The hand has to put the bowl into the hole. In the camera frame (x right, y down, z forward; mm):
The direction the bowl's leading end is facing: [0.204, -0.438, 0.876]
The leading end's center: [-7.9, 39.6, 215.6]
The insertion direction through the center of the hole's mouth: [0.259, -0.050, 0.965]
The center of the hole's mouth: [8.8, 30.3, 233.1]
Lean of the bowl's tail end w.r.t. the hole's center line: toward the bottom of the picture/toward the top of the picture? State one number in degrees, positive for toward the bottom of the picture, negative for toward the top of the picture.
23
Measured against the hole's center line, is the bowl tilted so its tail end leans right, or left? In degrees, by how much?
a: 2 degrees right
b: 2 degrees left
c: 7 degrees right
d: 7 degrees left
a
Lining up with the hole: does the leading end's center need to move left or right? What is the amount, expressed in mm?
Right, 11.5 mm
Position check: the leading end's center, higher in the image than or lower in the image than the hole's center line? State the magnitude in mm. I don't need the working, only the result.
Lower, 8.3 mm
